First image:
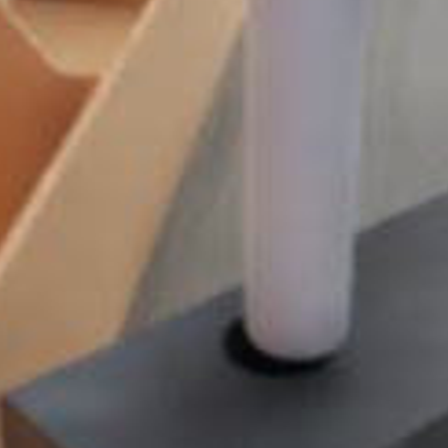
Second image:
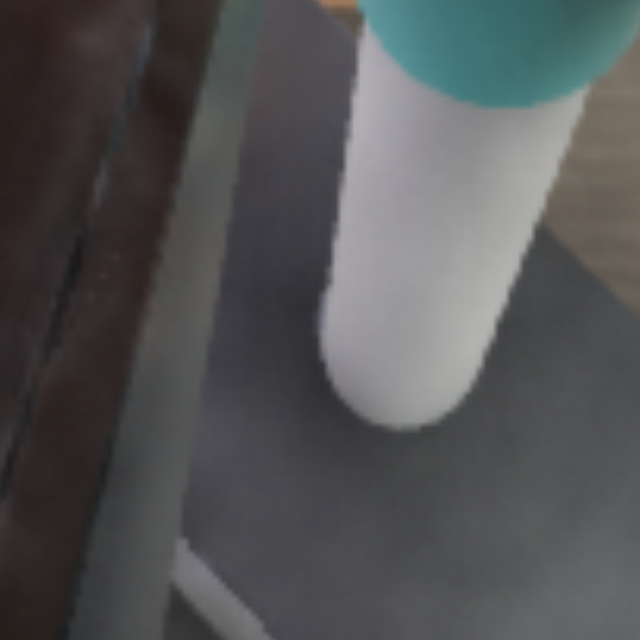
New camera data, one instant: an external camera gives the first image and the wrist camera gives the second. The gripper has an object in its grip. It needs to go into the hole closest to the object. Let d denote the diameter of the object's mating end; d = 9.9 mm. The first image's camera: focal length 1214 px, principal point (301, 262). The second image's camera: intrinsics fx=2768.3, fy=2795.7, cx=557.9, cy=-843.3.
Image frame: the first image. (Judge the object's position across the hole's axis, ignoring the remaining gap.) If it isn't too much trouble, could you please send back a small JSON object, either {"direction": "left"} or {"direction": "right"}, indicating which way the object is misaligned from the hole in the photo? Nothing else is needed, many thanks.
{"direction": "right"}
